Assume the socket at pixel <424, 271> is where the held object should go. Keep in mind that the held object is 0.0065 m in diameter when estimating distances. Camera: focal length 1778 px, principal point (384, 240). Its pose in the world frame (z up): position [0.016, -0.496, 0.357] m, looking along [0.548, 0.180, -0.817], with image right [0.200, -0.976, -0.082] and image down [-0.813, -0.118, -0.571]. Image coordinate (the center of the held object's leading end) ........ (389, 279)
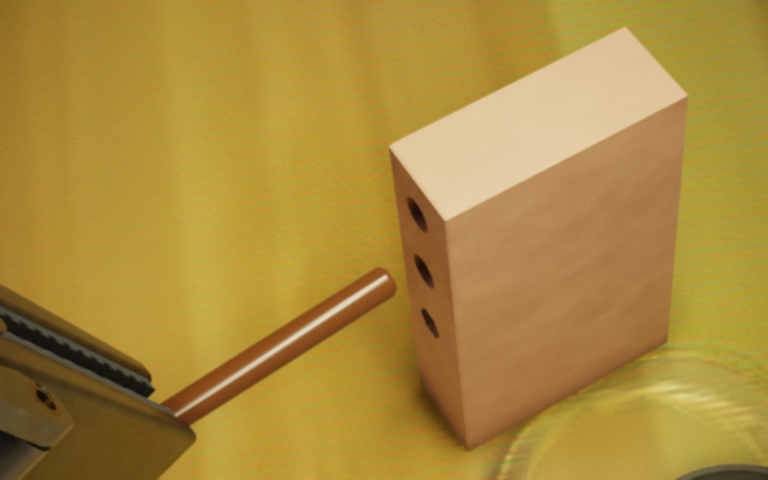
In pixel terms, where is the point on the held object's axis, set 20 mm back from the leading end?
(302, 333)
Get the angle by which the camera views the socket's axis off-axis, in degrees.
76.3
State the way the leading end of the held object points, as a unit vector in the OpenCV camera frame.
[0.81, -0.51, 0.29]
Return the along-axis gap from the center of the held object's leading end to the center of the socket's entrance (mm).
8
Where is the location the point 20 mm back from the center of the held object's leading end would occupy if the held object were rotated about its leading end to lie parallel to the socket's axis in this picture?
(297, 327)
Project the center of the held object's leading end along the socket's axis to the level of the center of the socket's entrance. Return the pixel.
(426, 259)
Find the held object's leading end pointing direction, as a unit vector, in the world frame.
[0.73, -0.68, -0.01]
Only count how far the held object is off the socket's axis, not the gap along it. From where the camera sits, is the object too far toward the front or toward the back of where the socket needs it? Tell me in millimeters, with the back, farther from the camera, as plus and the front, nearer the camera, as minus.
-6 mm
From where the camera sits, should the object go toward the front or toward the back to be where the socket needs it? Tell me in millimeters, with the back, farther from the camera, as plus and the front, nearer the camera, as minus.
+6 mm
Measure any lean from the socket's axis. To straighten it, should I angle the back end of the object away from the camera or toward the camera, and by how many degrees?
Away from the camera, 3.7 degrees
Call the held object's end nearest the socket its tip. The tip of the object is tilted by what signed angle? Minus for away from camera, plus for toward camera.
-3.7°
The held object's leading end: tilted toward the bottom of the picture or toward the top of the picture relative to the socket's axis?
up
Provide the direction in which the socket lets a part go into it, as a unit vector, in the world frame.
[0.66, -0.75, 0.00]
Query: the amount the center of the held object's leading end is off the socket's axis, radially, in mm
7
